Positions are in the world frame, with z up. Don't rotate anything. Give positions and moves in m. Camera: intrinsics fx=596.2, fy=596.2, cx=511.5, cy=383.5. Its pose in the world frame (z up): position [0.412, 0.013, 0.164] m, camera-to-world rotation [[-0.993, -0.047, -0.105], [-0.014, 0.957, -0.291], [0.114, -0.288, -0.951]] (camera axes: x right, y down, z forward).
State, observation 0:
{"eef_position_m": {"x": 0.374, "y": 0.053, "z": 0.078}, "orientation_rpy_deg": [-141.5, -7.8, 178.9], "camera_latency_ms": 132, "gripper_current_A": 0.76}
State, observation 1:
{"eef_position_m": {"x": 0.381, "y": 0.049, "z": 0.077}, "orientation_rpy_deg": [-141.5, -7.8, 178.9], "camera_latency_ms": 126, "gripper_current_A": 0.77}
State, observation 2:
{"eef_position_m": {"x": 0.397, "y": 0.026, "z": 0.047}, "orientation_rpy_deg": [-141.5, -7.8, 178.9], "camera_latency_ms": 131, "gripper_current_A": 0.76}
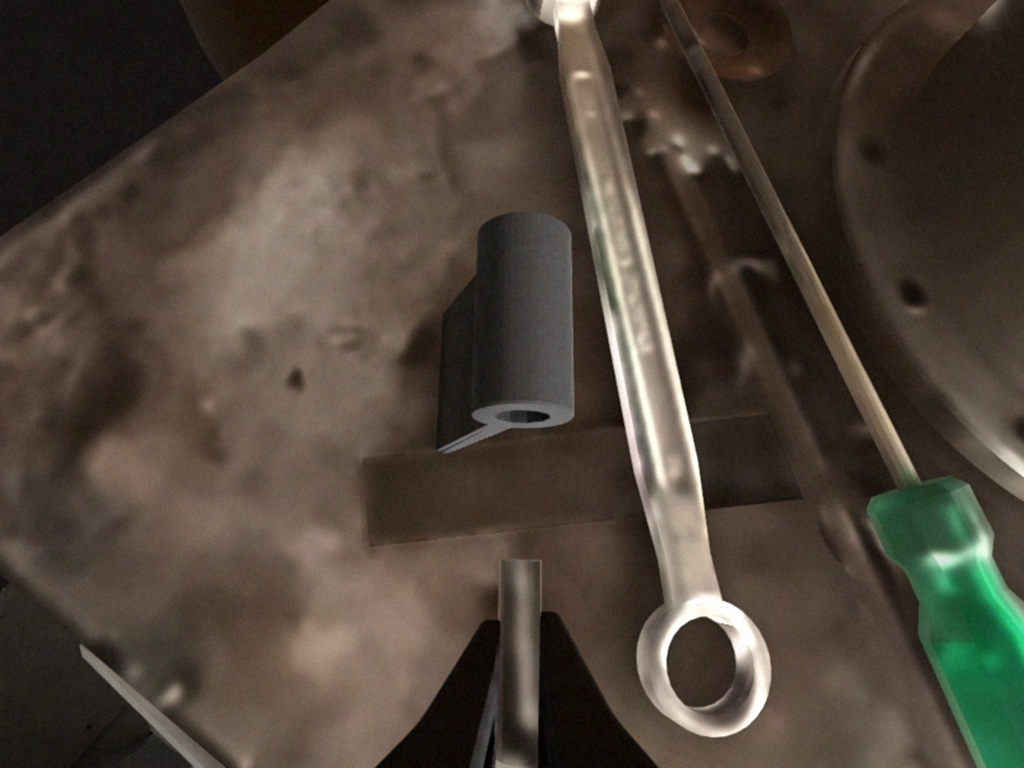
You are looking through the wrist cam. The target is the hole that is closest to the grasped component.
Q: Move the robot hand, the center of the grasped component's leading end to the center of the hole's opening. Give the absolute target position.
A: {"x": 0.397, "y": -0.002, "z": 0.045}
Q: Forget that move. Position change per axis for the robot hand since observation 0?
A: {"x": 0.023, "y": -0.027, "z": -0.031}
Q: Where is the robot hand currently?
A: {"x": 0.397, "y": 0.026, "z": 0.047}
